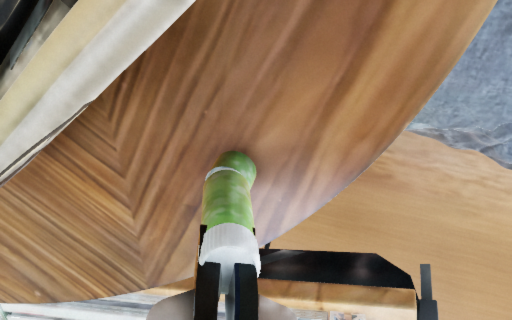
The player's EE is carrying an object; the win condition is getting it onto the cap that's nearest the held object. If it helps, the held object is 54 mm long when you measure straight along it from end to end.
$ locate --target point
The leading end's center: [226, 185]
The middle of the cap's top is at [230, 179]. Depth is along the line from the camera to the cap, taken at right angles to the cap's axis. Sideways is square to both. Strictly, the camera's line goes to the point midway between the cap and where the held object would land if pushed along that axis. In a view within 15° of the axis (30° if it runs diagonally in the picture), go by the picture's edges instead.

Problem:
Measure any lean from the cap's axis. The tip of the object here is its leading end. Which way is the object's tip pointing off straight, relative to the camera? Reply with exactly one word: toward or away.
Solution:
away
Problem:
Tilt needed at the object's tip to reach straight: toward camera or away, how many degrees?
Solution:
Toward, 13°
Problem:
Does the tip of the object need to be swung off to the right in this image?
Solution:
Yes.
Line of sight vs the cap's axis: 37°
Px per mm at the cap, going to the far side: 2.0
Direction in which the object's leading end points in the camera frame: [-0.06, -0.42, 0.90]
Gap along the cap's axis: 3.6 mm
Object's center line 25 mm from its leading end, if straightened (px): [205, 223]
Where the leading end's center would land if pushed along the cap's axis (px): [228, 180]
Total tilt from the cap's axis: 18°
